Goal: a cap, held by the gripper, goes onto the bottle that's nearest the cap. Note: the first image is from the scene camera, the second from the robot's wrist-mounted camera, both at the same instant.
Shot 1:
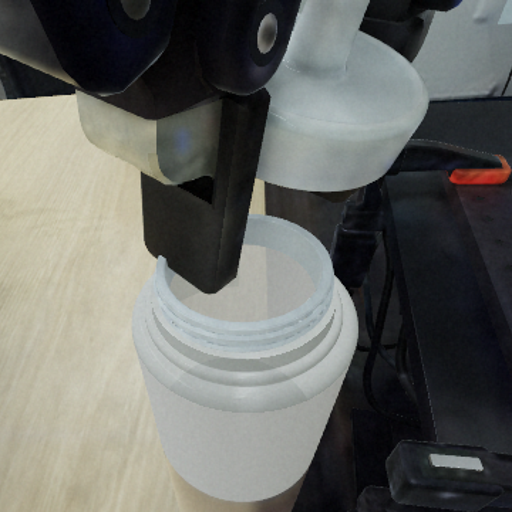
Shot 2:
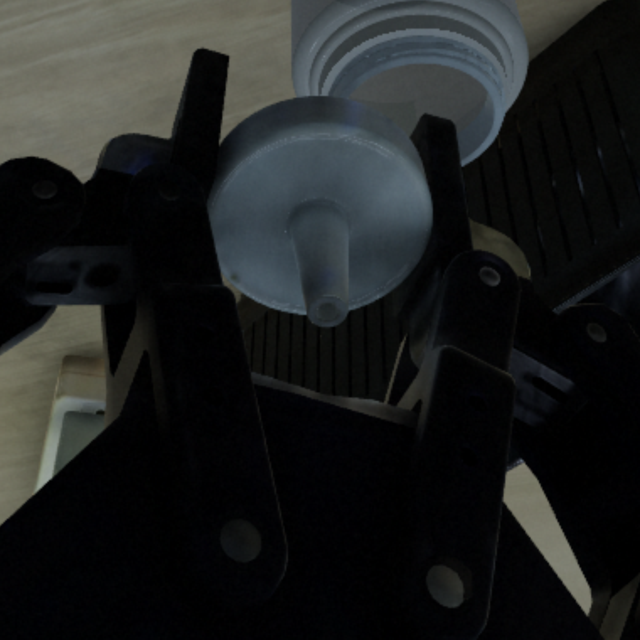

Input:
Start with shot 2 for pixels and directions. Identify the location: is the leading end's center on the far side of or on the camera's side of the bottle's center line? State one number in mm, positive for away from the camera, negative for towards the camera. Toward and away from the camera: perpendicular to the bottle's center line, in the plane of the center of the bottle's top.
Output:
-3.2
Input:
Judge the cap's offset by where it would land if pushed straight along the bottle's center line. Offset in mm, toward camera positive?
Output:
3.2 mm
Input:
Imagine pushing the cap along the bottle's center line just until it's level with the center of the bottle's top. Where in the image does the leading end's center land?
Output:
[312, 119]
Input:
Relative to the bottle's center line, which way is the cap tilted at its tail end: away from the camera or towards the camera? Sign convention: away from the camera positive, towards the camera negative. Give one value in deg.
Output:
-16
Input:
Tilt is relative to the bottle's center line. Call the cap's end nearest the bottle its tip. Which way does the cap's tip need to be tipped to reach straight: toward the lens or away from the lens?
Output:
Toward the lens, by 16°.
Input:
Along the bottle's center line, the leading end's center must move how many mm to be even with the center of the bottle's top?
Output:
19.2 mm
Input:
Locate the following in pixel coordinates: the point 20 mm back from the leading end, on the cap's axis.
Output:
[322, 258]
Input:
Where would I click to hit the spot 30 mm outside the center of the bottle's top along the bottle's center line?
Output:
[433, 243]
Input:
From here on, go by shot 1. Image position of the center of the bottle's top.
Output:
[240, 262]
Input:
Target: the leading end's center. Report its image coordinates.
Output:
[288, 120]
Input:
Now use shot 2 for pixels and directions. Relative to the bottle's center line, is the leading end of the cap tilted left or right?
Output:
Left
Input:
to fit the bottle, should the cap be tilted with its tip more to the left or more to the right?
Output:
right
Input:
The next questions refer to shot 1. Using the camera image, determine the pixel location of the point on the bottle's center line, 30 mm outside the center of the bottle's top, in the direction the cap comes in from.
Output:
[246, 104]
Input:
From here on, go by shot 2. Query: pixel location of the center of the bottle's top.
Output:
[416, 122]
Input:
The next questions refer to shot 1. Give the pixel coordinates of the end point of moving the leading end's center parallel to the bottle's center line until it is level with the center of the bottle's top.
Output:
[279, 207]
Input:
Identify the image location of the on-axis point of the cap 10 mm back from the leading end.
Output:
[311, 65]
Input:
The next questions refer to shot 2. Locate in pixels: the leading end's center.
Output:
[315, 193]
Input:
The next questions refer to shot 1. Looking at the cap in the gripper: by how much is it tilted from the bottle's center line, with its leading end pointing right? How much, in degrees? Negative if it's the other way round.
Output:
-15
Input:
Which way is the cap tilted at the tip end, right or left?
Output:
Left
